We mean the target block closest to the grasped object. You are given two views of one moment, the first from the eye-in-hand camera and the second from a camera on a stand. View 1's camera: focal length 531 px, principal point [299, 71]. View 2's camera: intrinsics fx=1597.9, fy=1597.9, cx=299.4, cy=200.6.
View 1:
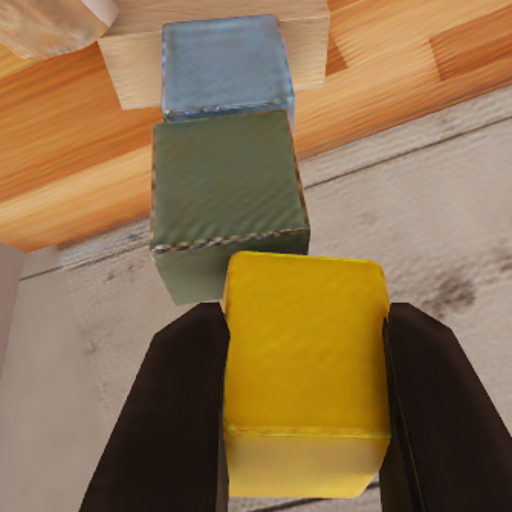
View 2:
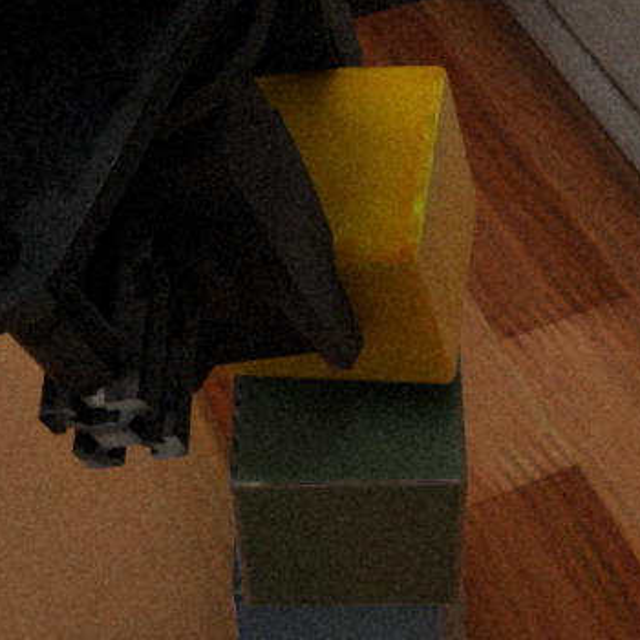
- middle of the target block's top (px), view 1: [236, 272]
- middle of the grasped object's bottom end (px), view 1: [294, 295]
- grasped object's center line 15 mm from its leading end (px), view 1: [297, 374]
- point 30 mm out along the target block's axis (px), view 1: [251, 449]
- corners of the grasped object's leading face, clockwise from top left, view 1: [231, 247], [382, 258], [346, 334], [217, 327]
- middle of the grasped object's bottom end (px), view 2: [356, 289]
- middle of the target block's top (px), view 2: [347, 385]
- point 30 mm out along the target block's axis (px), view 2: [341, 227]
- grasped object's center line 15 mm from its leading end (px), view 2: [332, 224]
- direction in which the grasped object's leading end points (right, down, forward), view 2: [0.22, 0.57, 0.79]
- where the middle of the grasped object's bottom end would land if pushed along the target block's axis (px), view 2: [356, 318]
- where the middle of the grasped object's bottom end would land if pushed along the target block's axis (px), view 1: [290, 266]
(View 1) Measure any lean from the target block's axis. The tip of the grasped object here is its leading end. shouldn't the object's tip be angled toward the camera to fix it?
yes
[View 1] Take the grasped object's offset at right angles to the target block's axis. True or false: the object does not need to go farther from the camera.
True
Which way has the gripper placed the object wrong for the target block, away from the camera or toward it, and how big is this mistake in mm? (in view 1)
Away from the camera, 1.5 mm.
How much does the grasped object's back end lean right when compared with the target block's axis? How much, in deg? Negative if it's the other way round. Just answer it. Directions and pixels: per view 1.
-7
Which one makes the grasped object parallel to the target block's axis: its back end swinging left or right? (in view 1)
right
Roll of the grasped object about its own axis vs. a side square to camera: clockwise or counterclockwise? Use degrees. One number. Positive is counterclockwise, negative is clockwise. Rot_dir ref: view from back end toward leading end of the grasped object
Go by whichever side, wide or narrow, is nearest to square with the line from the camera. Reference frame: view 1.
-11
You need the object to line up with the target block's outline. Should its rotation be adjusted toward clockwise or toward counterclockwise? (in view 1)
It should be adjusted toward counterclockwise.
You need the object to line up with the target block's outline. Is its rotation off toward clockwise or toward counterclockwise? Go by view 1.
It's off toward clockwise.
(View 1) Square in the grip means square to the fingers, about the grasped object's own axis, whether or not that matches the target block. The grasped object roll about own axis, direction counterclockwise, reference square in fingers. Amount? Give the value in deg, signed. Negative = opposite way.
-8
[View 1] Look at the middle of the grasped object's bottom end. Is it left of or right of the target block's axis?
right
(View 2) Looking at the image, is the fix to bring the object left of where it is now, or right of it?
The fix is to bring it left.
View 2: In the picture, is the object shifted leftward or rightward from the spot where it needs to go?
It's shifted rightward.
